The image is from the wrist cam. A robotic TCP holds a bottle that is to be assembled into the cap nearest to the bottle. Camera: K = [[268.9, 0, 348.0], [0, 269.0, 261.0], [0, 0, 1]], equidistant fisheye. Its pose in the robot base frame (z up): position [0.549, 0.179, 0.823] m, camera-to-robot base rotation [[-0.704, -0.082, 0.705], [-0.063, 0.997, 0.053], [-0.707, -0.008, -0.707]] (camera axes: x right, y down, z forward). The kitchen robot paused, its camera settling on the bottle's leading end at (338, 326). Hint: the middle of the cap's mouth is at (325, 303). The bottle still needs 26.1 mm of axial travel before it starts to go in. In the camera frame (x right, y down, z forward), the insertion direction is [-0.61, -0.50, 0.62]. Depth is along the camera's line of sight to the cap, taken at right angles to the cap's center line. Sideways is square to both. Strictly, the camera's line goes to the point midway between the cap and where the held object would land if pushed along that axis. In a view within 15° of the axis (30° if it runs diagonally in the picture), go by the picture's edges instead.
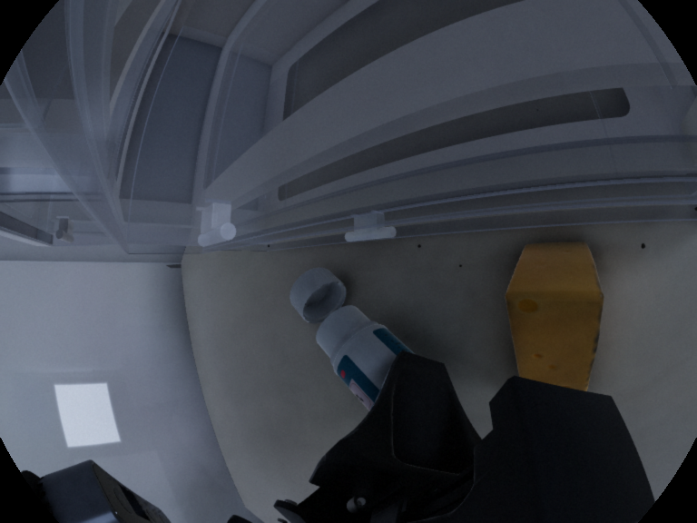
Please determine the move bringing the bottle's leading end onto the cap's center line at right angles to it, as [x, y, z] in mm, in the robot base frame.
[1.7, 3.6, -11.1]
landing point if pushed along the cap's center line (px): (314, 300)

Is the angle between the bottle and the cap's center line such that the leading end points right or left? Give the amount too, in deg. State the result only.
0°
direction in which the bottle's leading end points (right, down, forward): [-0.61, -0.49, 0.62]

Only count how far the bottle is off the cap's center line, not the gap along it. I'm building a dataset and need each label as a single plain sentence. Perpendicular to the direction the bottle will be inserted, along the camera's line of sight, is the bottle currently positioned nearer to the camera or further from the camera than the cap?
It is positioned nearer to the camera.
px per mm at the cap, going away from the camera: 0.9

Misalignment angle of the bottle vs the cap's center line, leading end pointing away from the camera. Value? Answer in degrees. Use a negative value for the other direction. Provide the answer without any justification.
1

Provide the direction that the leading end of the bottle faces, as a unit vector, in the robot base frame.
[0.91, -0.42, -0.01]

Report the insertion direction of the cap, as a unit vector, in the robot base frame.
[0.90, -0.43, 0.00]

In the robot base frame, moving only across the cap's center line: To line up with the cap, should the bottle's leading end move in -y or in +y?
+y
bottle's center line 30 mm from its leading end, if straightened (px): (372, 362)
